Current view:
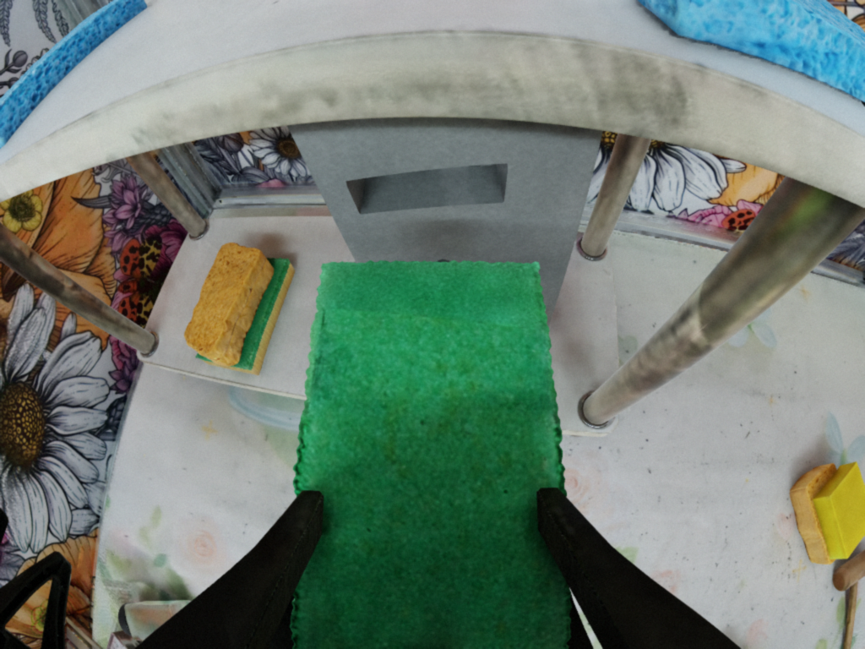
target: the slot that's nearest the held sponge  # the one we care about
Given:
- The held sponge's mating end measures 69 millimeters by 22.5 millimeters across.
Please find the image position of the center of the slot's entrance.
x=428, y=190

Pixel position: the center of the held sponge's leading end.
x=429, y=278

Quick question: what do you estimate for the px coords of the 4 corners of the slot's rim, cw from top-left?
x=345, y=181, x=507, y=163, x=506, y=202, x=360, y=216

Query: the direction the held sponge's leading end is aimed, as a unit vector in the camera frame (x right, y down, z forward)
[0.00, -0.89, 0.46]

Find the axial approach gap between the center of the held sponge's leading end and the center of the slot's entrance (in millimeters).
59 mm

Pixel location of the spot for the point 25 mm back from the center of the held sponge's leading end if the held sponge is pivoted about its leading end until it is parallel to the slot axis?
x=430, y=348

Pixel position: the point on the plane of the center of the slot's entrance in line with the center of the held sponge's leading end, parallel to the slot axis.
x=427, y=160

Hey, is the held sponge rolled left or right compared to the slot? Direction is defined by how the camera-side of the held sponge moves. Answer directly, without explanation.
right

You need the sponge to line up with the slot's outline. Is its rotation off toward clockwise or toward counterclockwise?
It's off toward clockwise.

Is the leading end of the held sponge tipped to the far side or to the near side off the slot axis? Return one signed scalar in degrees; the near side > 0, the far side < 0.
-2

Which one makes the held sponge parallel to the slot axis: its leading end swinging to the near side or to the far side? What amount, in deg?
near side, 2 degrees

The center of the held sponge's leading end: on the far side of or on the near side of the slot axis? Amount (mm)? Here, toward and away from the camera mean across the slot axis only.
near side, 18 mm

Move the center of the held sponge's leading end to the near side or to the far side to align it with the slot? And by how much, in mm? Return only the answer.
far side, 18 mm

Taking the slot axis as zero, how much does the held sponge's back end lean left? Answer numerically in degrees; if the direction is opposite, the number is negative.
1
